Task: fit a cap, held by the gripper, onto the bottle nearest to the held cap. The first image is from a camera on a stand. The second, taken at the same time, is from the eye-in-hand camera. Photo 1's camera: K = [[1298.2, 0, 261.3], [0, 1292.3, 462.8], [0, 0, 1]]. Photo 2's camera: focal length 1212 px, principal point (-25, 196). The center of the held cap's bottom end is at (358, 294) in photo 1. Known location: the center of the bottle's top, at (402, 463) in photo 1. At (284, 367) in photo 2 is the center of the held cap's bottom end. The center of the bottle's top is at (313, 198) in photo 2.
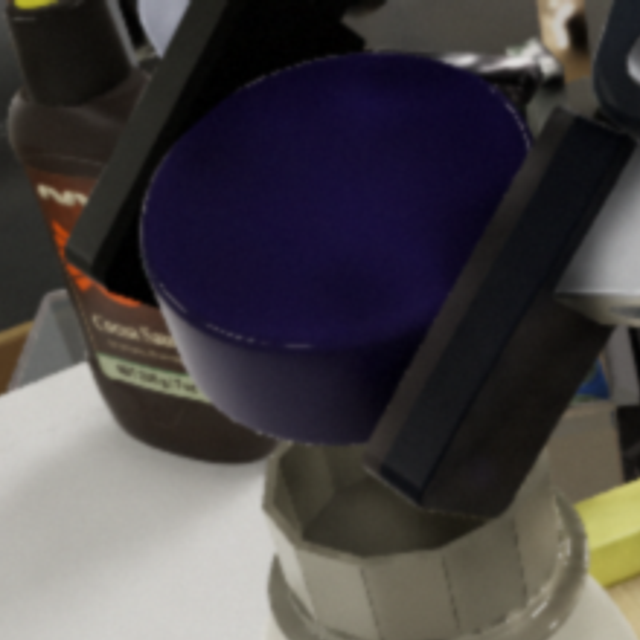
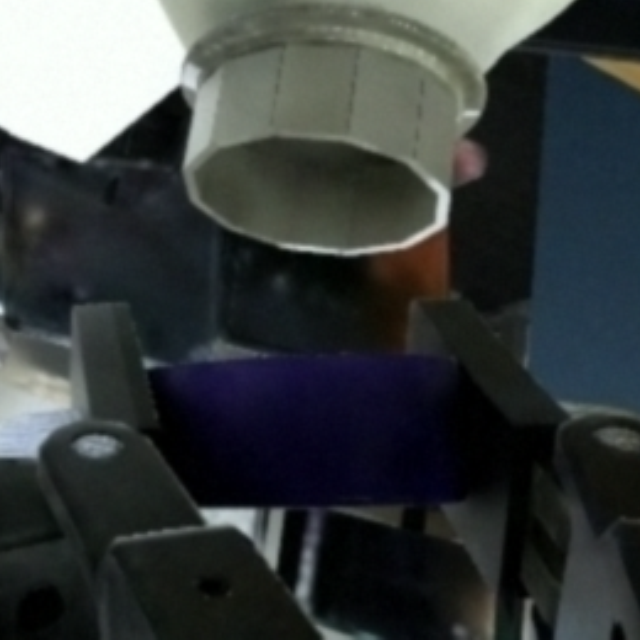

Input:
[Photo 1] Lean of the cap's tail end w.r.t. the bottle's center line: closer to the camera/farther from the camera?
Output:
Closer
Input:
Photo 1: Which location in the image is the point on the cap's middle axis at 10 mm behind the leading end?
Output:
(341, 233)
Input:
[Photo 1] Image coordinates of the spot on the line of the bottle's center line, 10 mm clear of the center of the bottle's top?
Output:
(386, 398)
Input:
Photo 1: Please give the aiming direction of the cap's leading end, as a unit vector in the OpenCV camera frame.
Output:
[0.24, 0.52, 0.82]
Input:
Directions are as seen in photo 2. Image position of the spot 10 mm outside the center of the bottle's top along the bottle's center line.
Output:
(303, 265)
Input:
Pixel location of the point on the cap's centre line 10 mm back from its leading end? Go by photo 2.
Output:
(290, 447)
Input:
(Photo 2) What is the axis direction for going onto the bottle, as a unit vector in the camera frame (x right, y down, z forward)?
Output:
[0.24, -0.88, 0.40]
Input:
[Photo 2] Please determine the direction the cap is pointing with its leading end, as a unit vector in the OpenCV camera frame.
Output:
[-0.01, -0.97, 0.23]
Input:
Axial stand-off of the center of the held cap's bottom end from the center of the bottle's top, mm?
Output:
24.4 mm
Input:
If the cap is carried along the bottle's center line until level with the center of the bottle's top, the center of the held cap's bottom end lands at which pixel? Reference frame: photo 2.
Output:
(309, 197)
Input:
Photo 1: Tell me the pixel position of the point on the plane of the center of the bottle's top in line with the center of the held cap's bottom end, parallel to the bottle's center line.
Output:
(399, 461)
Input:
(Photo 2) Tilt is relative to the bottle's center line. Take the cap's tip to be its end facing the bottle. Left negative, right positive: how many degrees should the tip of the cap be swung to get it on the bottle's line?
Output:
12°
